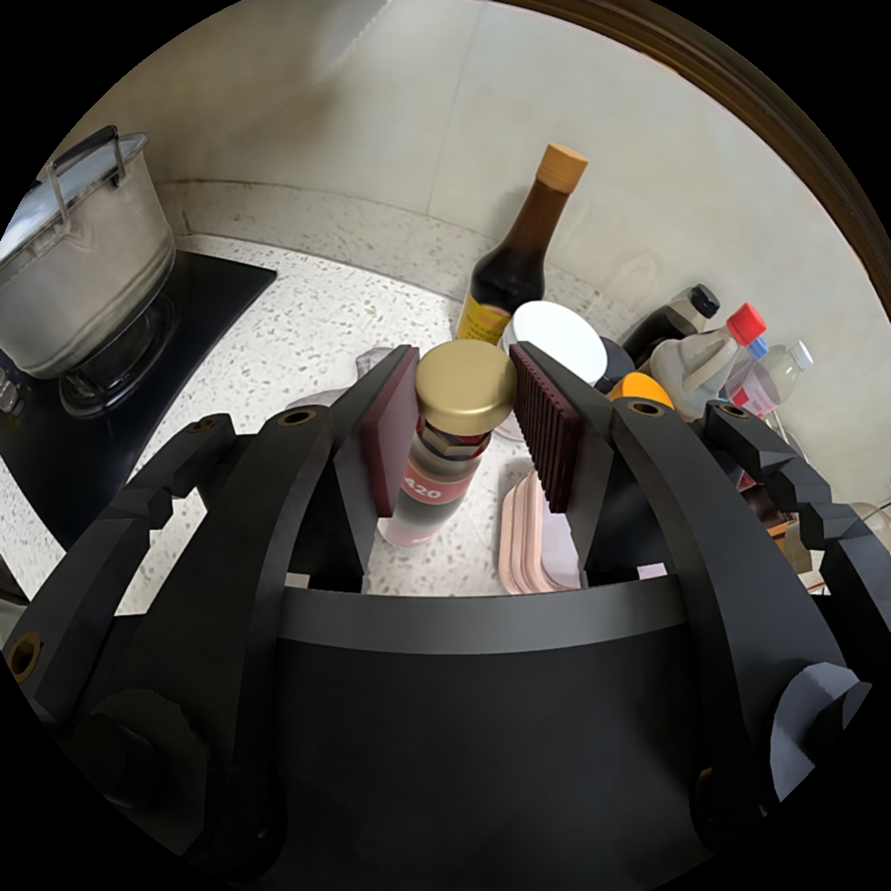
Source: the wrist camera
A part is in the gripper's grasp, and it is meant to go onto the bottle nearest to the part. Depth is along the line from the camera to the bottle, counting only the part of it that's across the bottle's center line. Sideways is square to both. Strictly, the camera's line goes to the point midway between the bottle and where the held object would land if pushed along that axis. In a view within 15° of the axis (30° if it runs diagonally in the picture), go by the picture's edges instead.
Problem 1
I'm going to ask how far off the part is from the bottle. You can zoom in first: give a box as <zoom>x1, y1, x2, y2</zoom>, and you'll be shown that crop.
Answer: <zoom>380, 330, 550, 500</zoom>
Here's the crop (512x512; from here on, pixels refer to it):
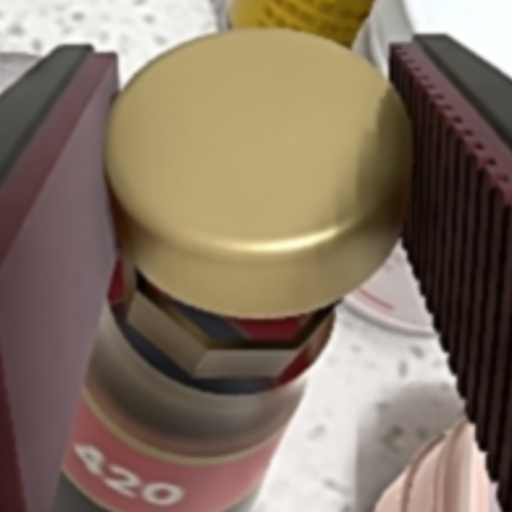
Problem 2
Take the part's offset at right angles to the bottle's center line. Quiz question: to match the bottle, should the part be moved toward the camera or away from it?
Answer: Toward it
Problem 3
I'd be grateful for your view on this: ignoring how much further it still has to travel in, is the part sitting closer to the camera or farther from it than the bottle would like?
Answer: farther
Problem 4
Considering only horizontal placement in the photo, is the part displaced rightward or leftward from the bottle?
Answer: It's displaced leftward.
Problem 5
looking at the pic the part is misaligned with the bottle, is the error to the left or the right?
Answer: to the left
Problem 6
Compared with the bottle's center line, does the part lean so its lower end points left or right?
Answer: right
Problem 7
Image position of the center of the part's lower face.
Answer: (258, 196)
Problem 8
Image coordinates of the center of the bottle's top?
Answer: (240, 251)
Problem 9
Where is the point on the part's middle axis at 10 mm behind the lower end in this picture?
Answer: (257, 137)
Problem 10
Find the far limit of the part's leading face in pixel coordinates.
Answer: (307, 99)
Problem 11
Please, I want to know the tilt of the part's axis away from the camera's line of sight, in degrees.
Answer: 39°
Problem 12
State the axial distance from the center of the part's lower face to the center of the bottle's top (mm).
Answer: 9.4 mm
